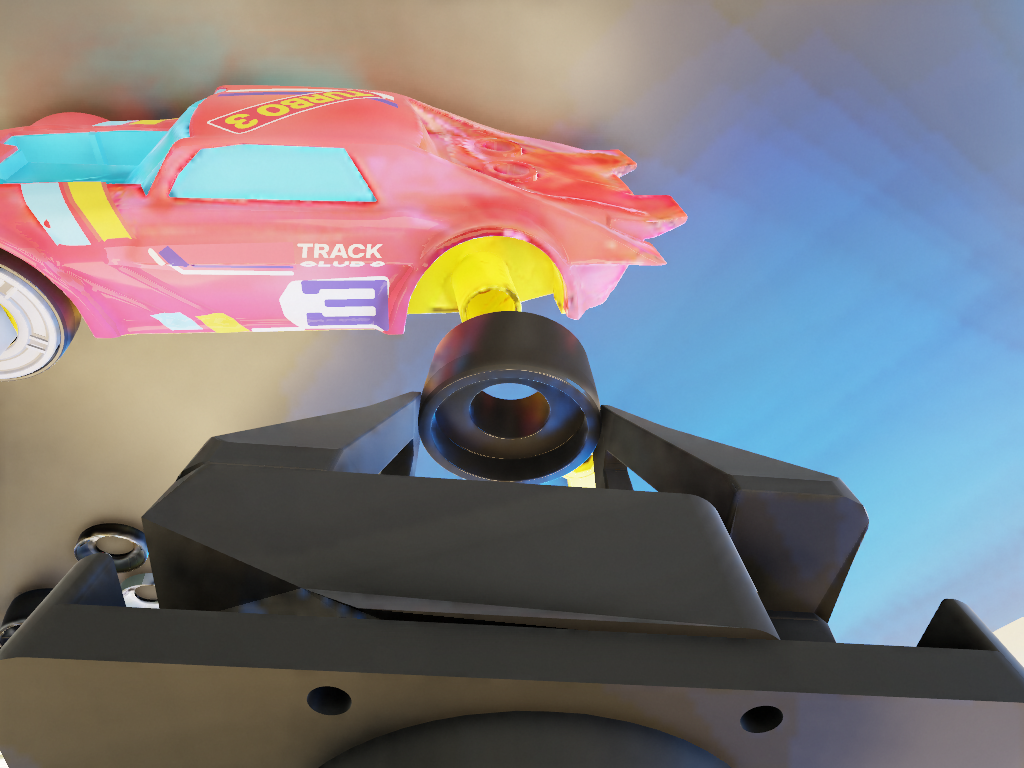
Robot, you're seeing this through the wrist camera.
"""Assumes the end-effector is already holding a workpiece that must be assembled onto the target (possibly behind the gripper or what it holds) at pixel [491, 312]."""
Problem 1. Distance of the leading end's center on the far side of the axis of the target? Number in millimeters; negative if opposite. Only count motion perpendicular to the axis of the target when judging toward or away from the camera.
0
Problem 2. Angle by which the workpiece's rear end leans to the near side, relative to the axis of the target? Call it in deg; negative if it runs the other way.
-3.1
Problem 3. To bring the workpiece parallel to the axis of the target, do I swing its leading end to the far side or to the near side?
far side
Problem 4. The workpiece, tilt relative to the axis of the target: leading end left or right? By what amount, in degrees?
right, 12.5°
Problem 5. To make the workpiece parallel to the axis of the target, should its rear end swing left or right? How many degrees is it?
right, 12.5°
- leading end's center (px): (510, 372)
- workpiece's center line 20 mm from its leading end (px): (509, 425)
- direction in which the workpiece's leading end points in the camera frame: [0.01, -0.70, 0.71]
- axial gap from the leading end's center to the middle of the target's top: 32 mm
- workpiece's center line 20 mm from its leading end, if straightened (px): (525, 419)
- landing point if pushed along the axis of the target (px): (491, 312)
